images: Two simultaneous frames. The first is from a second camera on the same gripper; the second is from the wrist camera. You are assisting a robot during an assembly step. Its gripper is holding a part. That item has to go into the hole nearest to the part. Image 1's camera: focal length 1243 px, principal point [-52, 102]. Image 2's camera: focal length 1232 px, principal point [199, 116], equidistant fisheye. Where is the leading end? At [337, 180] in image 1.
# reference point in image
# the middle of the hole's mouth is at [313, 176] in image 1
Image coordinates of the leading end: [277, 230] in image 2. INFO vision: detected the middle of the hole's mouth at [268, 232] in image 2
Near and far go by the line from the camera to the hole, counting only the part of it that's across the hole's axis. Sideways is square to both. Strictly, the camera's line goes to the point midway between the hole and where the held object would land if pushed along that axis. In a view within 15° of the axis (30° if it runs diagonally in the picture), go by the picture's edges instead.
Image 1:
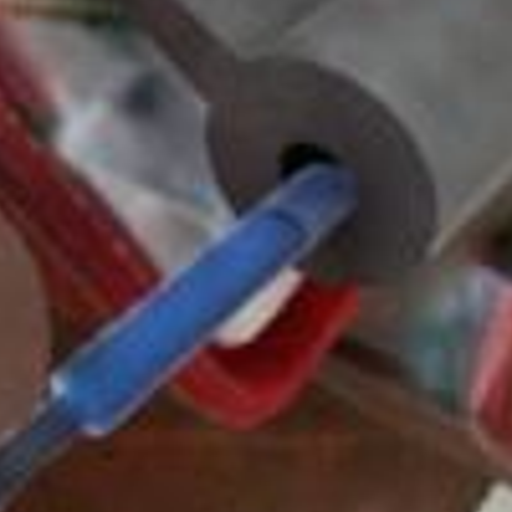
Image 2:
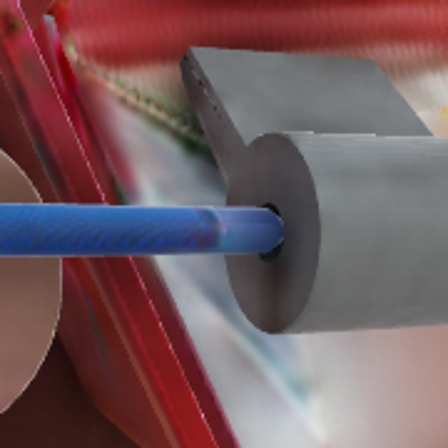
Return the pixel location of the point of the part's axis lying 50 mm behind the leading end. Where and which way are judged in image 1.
[98, 386]
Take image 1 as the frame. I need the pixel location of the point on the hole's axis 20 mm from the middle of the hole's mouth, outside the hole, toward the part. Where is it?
[230, 249]
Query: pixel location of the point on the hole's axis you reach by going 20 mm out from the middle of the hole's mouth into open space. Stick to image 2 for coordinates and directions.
[165, 233]
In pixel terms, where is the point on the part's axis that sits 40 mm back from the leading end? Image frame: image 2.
[59, 230]
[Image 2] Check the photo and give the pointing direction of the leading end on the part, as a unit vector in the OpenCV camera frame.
[0.91, 0.04, 0.41]
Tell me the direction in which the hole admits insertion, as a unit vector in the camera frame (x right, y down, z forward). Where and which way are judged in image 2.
[0.90, 0.04, 0.43]
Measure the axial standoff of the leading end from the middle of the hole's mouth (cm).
0.04 cm
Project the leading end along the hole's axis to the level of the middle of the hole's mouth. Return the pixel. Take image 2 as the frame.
[279, 230]
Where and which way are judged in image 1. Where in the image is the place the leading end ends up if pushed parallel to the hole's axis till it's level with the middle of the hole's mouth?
[339, 179]
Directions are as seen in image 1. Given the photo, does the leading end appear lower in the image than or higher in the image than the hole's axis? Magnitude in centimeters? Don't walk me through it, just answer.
Lower, 0.26 cm
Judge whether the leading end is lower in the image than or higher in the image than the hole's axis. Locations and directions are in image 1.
Lower
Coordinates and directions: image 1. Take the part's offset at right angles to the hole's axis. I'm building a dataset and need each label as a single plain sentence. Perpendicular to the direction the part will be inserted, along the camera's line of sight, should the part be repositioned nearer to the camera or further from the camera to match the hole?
It should be repositioned further from the camera.
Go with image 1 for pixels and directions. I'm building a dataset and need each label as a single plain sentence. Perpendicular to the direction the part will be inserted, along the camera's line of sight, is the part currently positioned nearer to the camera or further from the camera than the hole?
It is positioned nearer to the camera.
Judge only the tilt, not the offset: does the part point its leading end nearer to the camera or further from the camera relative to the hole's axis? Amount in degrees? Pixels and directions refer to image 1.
Nearer, 1°
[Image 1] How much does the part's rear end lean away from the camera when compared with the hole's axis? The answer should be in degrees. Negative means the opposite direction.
1
